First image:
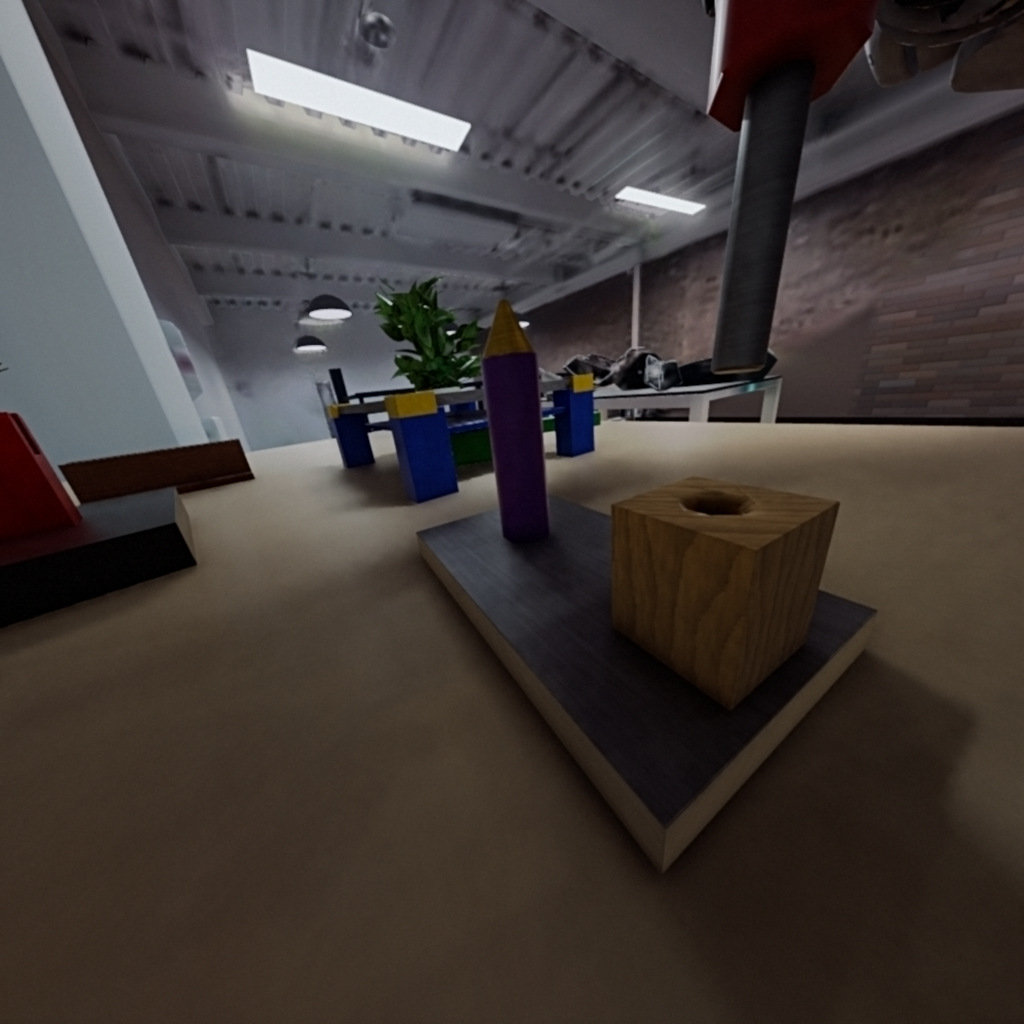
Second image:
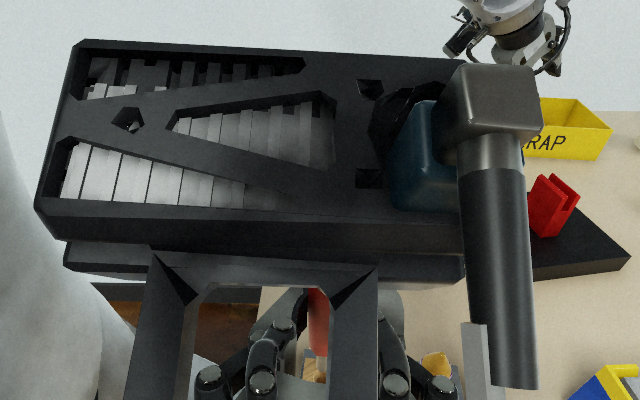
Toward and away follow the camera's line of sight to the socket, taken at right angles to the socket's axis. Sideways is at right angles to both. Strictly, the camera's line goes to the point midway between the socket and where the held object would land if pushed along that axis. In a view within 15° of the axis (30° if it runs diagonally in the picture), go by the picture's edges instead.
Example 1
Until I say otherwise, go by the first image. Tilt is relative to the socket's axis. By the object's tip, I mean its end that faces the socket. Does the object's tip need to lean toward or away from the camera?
It needs to lean away from the camera.
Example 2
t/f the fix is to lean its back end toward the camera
true
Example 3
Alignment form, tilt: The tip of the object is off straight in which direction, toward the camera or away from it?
The tip is off straight by 5° toward the camera.
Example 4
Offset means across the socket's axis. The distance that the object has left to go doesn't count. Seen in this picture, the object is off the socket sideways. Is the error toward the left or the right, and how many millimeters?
Toward the right, 1 mm
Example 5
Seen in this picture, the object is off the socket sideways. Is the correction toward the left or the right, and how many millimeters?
Toward the left, 1 mm
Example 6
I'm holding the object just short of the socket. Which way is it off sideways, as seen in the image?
Right.
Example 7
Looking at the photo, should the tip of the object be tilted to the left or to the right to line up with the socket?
To the right.
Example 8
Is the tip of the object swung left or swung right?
It's swung left.
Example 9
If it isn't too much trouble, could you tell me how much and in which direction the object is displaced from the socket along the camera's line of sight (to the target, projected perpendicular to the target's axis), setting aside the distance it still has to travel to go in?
3 mm away from the camera
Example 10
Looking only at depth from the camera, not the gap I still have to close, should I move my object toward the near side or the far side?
Toward the near side.
